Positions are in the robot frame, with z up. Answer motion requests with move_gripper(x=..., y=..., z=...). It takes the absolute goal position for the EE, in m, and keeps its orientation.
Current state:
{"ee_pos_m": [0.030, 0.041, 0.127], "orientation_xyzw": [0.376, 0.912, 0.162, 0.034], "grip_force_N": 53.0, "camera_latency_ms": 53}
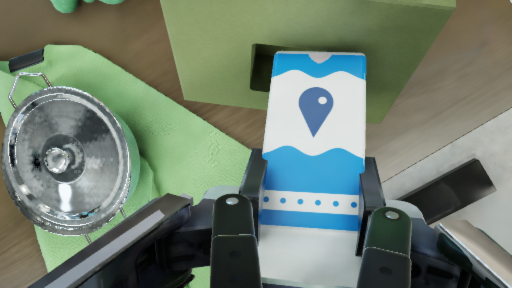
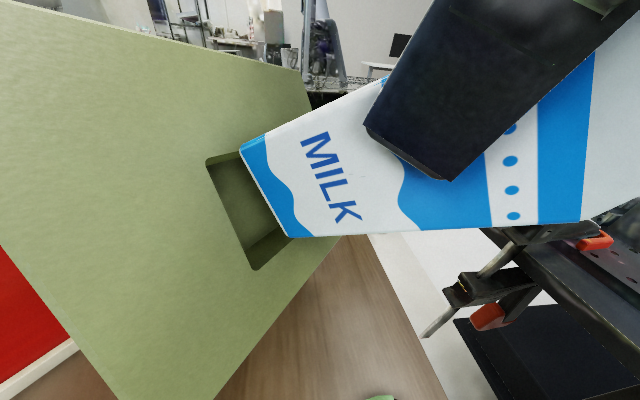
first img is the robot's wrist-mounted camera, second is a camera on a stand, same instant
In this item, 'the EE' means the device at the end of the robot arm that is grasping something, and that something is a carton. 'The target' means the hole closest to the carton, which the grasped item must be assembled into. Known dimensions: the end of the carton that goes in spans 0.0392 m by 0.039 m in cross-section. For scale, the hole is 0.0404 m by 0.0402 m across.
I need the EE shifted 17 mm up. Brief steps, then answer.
Now at [0.030, 0.041, 0.127]
Move by [0.000, 0.000, 0.017]
x: 0.030 + 0.000 = 0.030
y: 0.041 + 0.000 = 0.041
z: 0.127 + 0.017 = 0.144
Answer: move_gripper(x=0.030, y=0.041, z=0.144)
